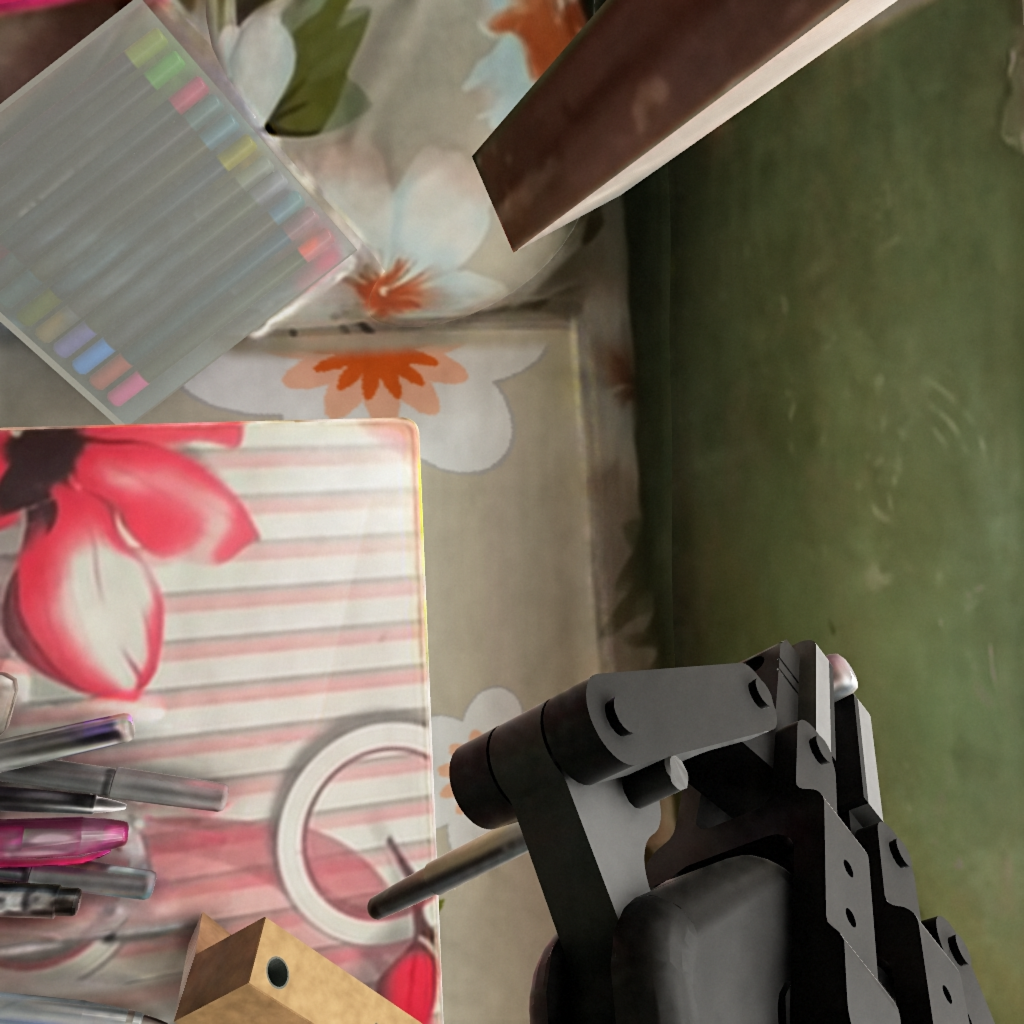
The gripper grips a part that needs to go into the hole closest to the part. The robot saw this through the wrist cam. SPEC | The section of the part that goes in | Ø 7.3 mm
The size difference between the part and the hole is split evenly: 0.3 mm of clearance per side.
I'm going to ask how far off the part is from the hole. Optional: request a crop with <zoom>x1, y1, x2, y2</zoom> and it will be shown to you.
<zoom>200, 754, 470, 1024</zoom>
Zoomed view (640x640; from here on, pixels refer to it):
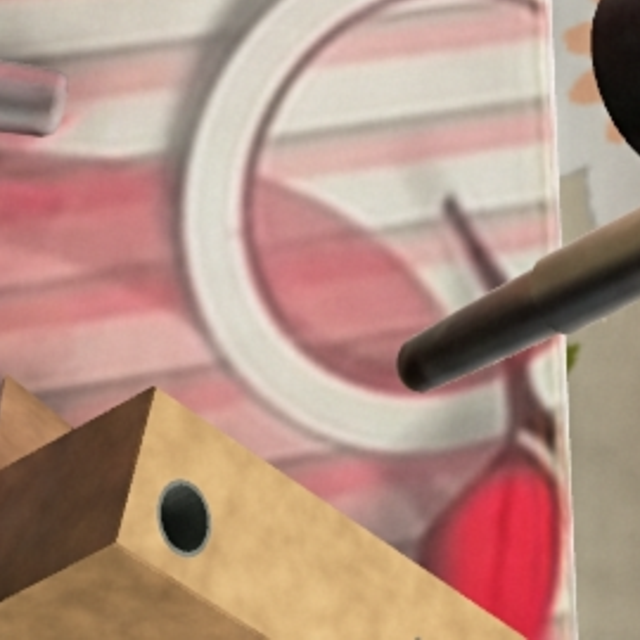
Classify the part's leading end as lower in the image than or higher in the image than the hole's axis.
higher
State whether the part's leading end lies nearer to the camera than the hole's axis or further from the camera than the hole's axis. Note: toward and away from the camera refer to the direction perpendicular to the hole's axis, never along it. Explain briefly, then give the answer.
Leading end at (410, 369), hole at (184, 518)
Gap along the axis ≈ 34.9 mm
Pushed straight in, it lands at (209, 474)
Its miss has a component of 38.5 px further from the camera
Scale that way ≈ 5.79 px/mm
Offset = 38.5 / 5.79 = 6.6 mm
Final answer: further
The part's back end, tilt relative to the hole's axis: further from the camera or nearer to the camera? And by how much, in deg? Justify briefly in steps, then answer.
If it were straight, the part would be seen about 53° from end-on
It's seen about 47° from end-on
Its back end leans 53 - 47 = 6° nearer to the camera, so its leading end points further from the camera
Final answer: nearer, 6°
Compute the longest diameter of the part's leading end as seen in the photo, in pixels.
56 px
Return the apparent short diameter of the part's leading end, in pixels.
38 px
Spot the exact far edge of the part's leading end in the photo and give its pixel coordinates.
(427, 360)
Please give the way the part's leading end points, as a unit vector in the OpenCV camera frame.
[-0.75, 0.53, 0.40]
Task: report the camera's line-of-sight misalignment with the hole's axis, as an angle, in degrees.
47°
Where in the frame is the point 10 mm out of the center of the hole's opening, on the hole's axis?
(241, 488)
